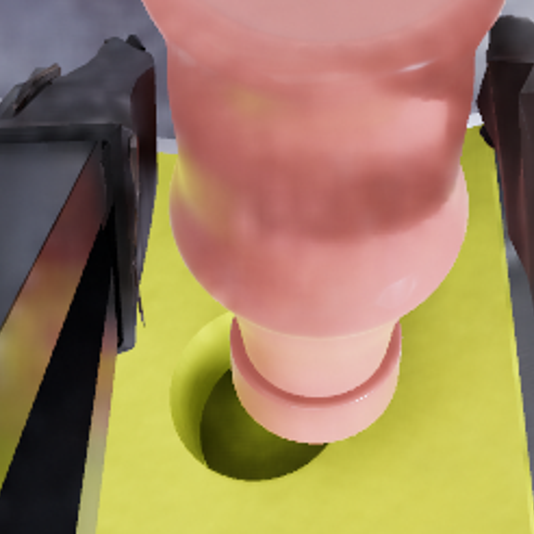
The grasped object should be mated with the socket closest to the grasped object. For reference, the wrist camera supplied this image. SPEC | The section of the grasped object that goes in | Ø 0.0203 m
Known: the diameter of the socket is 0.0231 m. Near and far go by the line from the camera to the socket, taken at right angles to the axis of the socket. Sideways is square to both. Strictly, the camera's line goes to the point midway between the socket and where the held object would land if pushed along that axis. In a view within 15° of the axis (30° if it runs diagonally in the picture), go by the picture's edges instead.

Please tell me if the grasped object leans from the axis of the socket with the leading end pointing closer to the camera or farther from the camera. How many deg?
7 degrees closer
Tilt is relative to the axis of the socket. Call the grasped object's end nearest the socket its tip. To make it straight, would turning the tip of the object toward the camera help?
No
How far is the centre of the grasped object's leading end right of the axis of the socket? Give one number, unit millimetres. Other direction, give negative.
7.3
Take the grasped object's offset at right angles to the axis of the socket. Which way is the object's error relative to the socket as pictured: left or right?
Right
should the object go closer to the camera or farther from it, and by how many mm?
farther from the camera, 4.2 mm
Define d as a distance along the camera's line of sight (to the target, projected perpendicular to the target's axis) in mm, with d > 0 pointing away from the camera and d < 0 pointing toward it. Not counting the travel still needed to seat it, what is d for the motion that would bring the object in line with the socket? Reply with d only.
4.2
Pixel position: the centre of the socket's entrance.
(258, 390)
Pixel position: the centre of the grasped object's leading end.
(315, 372)
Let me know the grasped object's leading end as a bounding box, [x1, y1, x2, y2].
[232, 302, 397, 447]
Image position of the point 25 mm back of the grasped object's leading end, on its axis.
(317, 259)
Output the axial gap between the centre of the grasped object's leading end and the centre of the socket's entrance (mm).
7.0
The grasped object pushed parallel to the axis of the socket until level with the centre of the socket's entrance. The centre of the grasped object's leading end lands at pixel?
(323, 388)
